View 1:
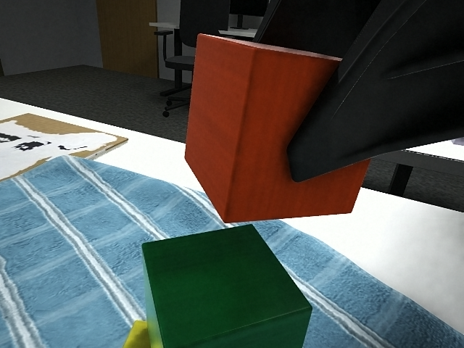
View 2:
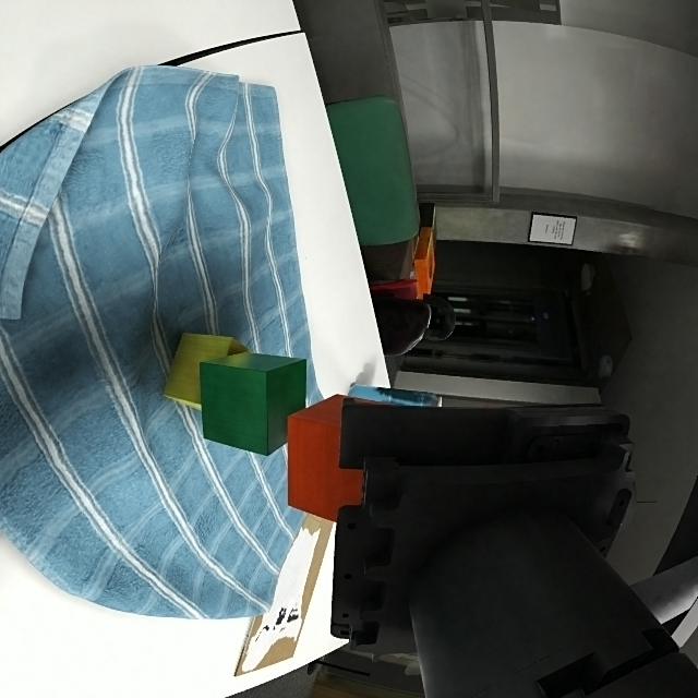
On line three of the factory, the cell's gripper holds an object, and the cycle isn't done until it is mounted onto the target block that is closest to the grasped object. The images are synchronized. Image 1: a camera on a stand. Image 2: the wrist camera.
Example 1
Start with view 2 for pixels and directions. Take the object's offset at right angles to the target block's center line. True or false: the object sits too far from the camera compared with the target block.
False
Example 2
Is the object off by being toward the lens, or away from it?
Toward the lens, 13.7 mm.
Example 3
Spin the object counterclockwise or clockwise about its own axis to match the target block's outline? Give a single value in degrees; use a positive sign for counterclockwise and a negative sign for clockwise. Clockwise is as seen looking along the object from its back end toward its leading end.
0.1
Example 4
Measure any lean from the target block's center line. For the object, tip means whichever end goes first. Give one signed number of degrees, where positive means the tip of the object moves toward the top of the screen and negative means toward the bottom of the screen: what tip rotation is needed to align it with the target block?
-3.6
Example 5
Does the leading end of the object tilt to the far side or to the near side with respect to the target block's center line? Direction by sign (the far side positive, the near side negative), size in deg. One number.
5.0
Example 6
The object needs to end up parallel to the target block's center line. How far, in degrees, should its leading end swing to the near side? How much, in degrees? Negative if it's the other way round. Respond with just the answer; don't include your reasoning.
5.0
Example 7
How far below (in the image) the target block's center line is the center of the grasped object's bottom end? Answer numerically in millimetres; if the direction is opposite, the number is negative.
21.6
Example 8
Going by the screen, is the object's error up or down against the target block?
The error is down on the screen.
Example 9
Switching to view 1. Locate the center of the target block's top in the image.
[219, 271]
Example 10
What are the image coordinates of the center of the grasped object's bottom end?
[260, 184]
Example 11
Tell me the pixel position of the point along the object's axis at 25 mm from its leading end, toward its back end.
[274, 123]
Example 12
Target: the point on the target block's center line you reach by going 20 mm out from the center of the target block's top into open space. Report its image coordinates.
[222, 227]
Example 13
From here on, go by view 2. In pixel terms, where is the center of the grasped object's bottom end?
[312, 446]
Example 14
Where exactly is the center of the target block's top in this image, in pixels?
[288, 404]
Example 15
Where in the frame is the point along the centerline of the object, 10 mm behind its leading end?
[329, 451]
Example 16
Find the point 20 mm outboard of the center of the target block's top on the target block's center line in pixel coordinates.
[318, 409]
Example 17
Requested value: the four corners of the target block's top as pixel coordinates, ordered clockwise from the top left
[266, 371], [307, 358], [306, 430], [268, 457]
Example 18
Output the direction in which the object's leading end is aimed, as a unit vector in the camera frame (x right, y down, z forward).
[-0.90, -0.11, 0.42]
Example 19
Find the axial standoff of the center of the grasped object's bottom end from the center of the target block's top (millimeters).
26.0
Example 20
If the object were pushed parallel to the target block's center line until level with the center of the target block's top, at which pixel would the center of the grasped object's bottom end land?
[271, 438]
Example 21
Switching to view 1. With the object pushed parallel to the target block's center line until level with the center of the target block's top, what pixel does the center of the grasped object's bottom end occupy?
[253, 237]
